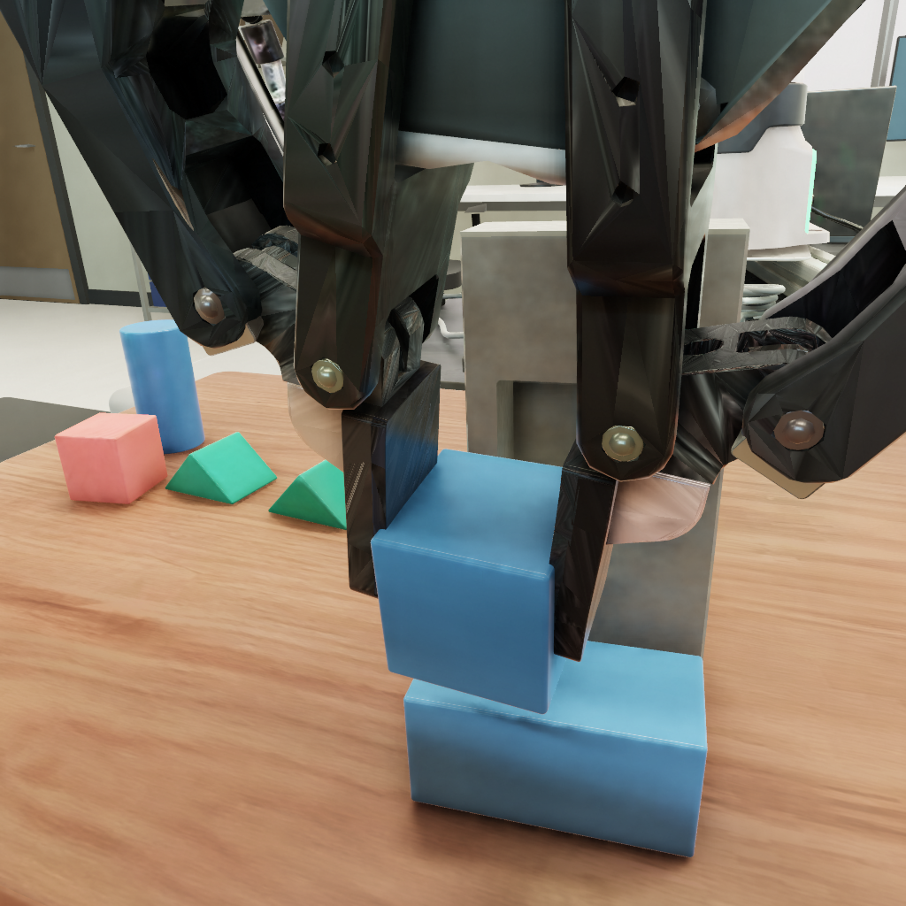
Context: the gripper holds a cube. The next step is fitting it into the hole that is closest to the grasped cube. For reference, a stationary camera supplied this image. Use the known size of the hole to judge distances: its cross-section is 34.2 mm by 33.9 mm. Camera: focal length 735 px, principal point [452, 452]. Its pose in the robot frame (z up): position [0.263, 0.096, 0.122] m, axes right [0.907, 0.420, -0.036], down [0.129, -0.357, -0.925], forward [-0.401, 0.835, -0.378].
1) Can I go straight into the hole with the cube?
No. Tilt the cube's back end 3 degrees to the right and 10 degrees nearer to the camera, pivoting on its leading end. Twist it 2 degrees anticlockwise, as seen from its back end. Shift the cube 4.4 mm to the right. Then guide it straight in.
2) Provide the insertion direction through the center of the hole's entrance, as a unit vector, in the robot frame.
[-0.15, 0.99, 0.00]
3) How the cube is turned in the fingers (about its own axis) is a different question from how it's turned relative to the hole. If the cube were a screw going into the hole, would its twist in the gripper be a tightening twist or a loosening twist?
It would be a loosening twist of 6 degrees.
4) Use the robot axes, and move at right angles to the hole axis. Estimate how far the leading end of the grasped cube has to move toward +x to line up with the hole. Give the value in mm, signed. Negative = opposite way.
+4.6
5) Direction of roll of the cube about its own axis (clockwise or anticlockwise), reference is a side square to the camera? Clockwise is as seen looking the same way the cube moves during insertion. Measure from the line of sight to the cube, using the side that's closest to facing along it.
Anticlockwise
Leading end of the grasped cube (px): [517, 523]
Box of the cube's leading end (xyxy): [442, 445, 596, 598]
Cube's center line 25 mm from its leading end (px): [470, 609]
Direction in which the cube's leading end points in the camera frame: [0.38, -0.49, 0.79]
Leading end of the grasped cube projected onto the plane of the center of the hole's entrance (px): [548, 453]
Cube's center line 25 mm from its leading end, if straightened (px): [484, 594]
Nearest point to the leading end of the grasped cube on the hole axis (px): [541, 525]
